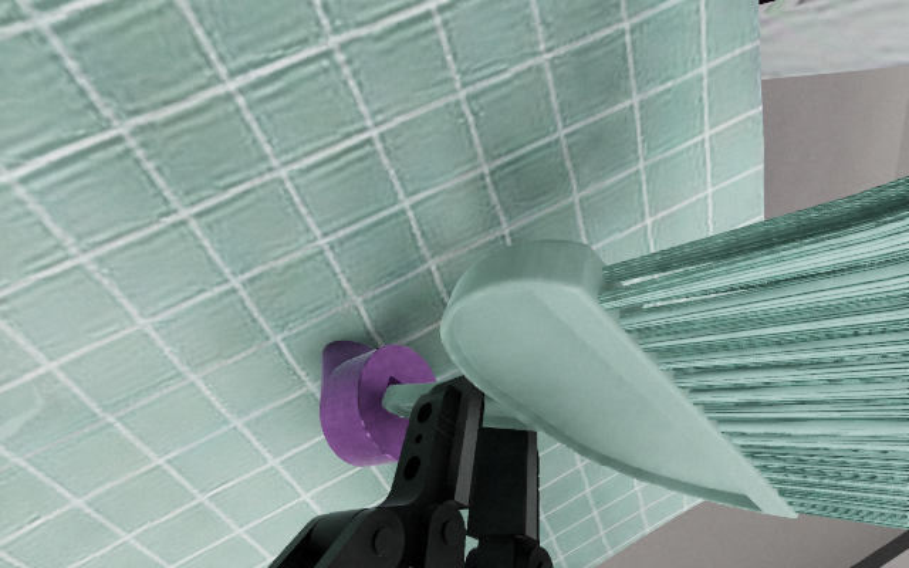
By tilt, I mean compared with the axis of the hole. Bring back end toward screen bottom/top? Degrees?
Toward screen top, 8°
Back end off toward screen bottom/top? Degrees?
Toward screen bottom, 8°
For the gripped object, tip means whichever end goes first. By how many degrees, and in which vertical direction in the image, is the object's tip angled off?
8° up
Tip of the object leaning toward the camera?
No
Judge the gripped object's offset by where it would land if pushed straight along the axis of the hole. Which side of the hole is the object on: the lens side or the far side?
the lens side
